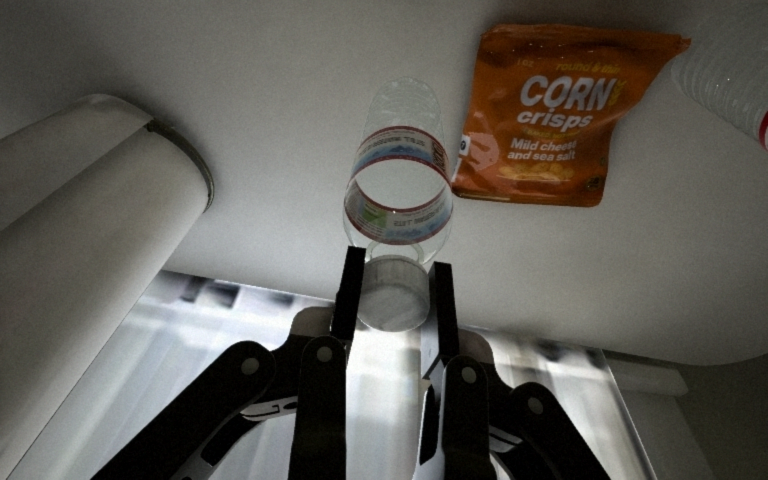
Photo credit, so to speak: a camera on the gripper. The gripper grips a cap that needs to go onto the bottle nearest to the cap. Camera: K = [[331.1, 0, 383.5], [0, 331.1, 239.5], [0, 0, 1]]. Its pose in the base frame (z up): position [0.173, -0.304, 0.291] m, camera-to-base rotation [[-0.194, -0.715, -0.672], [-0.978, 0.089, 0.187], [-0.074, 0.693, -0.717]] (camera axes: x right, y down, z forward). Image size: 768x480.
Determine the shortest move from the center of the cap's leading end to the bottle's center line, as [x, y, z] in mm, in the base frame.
[-18.9, 4.3, 0.0]
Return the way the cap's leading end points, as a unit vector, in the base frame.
[-0.10, 0.04, -0.99]
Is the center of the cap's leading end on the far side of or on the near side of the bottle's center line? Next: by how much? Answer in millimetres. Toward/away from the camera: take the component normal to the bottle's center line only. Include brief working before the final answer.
Leading end at [393, 281], bottle at [394, 258]
Gap along the axis ≈ 30.6 mm
Pushed straight on, it lands at [396, 229]
Its miss has a component of 28.5 px to the near side
Scale that way ≈ 1.47 px/mm
Offset = 28.5 / 1.47 = 19.4 mm
Final answer: 19.4 mm to the near side
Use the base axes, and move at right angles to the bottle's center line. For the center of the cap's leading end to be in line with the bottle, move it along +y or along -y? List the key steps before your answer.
Move right ≈ 0.0 mm, along [-0.22, -0.98, 0.00]
Move to the far side ≈ 19.4 mm, along [-0.98, 0.22, 0.00]
y: 0.0 × -0.98 + 19.4 × 0.22 = 4.3 mm
Final answer: +y
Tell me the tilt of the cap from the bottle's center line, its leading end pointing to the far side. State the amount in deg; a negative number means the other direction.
6
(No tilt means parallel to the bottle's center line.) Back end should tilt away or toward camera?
away
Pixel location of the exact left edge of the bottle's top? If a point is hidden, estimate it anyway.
[365, 256]
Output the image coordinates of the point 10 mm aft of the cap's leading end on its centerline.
[392, 300]
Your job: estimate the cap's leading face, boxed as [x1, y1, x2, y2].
[357, 254, 428, 305]
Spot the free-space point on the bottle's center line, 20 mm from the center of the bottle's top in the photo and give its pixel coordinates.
[392, 290]
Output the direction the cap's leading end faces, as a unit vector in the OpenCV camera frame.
[0.05, -0.62, 0.79]
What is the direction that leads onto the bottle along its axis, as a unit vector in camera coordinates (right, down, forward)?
[0.07, -0.69, 0.72]
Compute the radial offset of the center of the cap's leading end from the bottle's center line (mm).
19.4
